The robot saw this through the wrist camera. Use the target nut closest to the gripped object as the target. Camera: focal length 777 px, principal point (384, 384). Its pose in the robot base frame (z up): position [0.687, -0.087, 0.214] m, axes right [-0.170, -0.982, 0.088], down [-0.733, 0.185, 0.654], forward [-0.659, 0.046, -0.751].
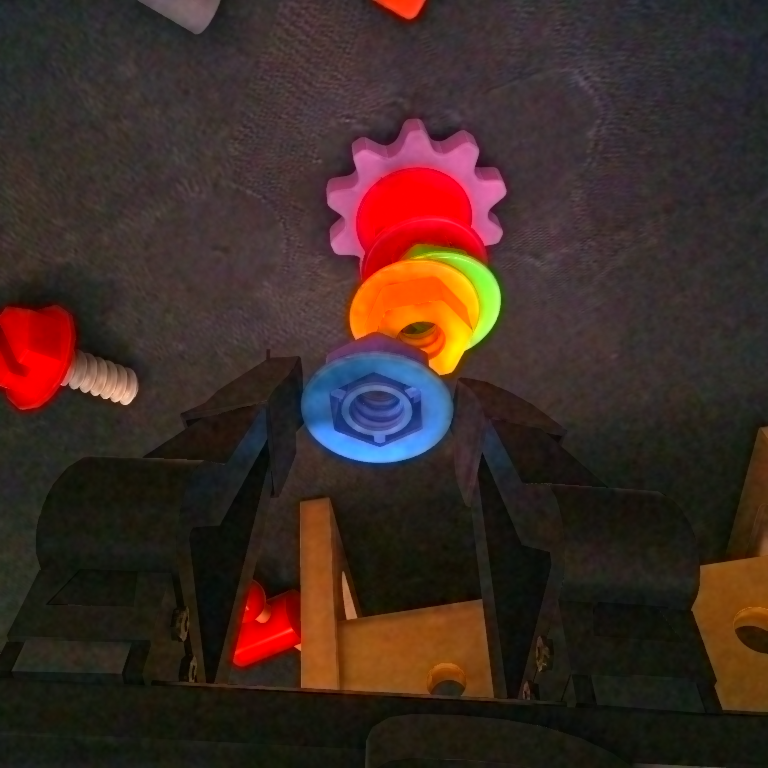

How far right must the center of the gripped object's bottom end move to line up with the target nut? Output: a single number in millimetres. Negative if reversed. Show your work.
Leading end at (378, 375), target nut at (420, 343)
Gap along the axis ≈ 11.9 mm
Pushed straight on, it lands at (374, 344)
Its miss has a component of 45.6 px left
Scale that way ≈ 3.99 px/mm
Offset = 45.6 / 3.99 = 11.4 mm
Answer: 11.4
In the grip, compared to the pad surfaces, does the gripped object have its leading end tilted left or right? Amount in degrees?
right, 1°
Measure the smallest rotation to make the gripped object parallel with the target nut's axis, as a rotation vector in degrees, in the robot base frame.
[7, 0, 0]
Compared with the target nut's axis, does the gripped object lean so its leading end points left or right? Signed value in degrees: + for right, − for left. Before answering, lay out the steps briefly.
Leading end at (378, 375)
10 mm back along its center line: (377, 404)
If it were straight, that would be at (382, 403)
The difference has a component of 5.1 px left
At about 4.37 px/mm, that's 5.1 / 4.37 = 1.2 mm
Its tail end leans asin(1.2 / 10) = 7° that way, so its leading end points right
Answer: 7
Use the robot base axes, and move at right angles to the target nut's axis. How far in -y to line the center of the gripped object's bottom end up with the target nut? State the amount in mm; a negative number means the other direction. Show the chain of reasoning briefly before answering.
Move right ≈ 11.4 mm, along [-0.03, -1.00, 0.00]
Move away from the camera ≈ 1.8 mm, along [-1.00, 0.03, 0.00]
y: 11.4 × -1.0 + 1.8 × 0.03 = -11.3 mm
Answer: 11.3
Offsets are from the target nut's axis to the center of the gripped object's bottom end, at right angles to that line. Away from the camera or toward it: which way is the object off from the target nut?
toward
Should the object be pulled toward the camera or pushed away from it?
pushed
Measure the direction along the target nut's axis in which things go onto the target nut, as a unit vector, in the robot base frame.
[0.00, 0.00, -1.00]
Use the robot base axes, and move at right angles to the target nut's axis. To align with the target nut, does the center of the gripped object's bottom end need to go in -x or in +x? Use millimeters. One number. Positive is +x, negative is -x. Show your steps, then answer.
Move right ≈ 11.4 mm, along [-0.03, -1.00, 0.00]
Move away from the camera ≈ 1.8 mm, along [-1.00, 0.03, 0.00]
x: 11.4 × -0.03 + 1.8 × -1.0 = -2.1 mm
Answer: -2.1
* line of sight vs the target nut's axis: 39°
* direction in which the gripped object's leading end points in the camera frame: [0.03, -0.67, 0.74]
